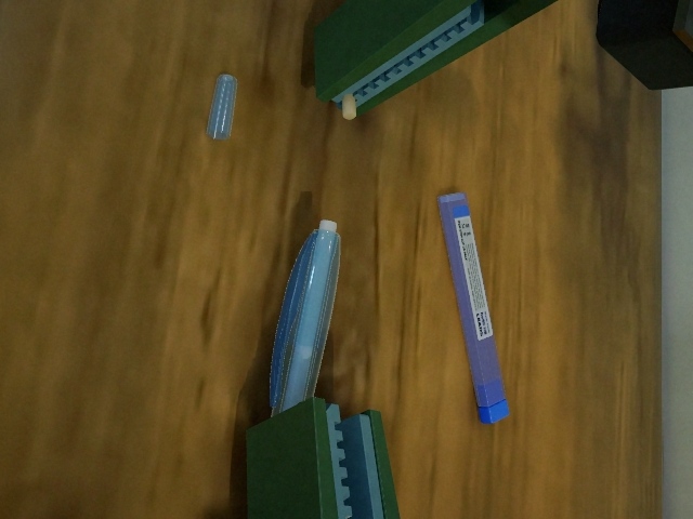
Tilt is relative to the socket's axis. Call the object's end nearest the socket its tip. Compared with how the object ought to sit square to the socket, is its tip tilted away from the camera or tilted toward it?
Toward it

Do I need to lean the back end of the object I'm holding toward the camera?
Yes.

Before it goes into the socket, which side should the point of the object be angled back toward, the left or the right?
It should be angled back toward the left.
